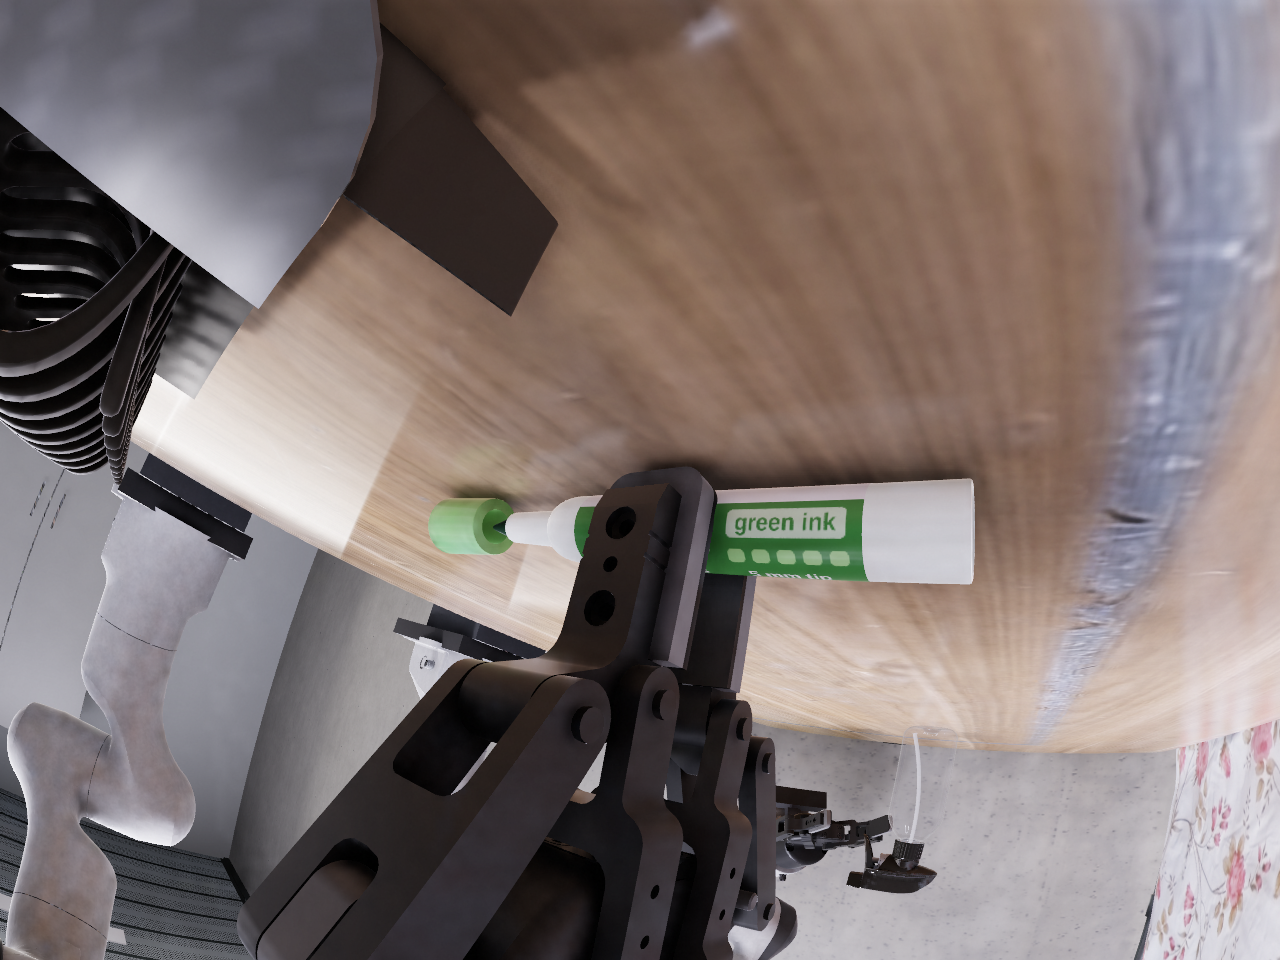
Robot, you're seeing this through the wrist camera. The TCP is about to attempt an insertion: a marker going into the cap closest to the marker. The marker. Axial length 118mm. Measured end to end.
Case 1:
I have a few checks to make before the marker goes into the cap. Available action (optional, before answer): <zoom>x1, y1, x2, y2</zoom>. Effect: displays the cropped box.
<zoom>450, 450, 600, 600</zoom>
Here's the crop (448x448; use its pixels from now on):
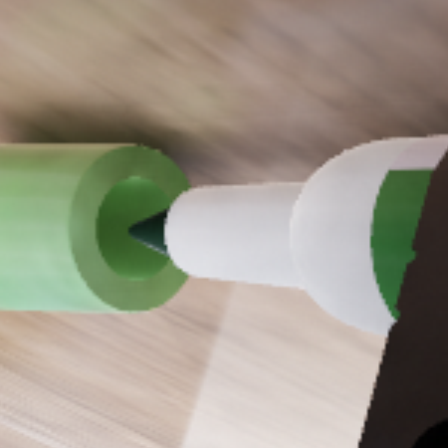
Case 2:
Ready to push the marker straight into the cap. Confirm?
Not yet. Tilt the marker's rear end 3 degrees closer to the camera, pivoting on its leading end. Then guide it straight in.
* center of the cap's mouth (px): [137, 229]
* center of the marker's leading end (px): [140, 230]
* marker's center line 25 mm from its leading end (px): [337, 236]
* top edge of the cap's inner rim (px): [137, 177]
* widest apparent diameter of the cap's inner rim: 103 px
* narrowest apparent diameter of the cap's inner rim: 81 px
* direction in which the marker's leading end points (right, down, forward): [-0.82, 0.04, 0.57]
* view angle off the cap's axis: 38 degrees
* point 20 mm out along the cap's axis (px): [281, 230]
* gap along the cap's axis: 1.1 mm
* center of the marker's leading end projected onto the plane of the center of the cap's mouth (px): [133, 230]
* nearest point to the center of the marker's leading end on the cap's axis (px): [144, 229]
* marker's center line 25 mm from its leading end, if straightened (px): [326, 232]
